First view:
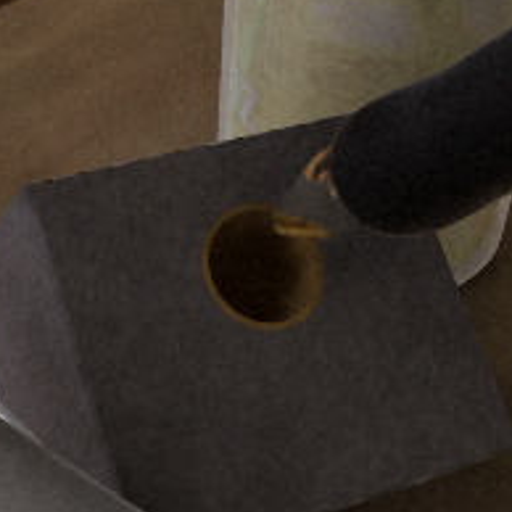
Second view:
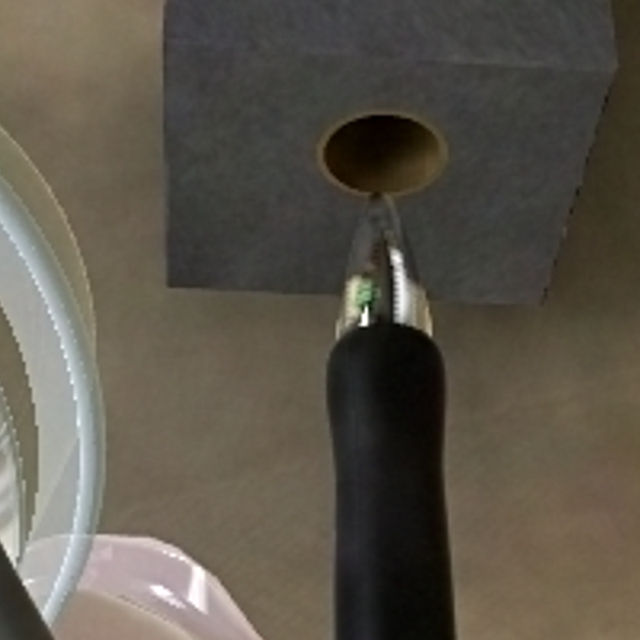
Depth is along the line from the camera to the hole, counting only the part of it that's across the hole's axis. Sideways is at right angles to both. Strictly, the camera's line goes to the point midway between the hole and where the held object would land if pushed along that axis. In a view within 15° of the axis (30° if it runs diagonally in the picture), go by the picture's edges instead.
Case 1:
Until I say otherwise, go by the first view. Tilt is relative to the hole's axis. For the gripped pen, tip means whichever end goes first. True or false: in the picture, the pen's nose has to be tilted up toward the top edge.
False
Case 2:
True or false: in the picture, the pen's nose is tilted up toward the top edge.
True
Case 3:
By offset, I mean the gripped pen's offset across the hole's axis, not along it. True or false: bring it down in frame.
True
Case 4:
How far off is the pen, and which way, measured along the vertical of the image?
3 mm toward the top
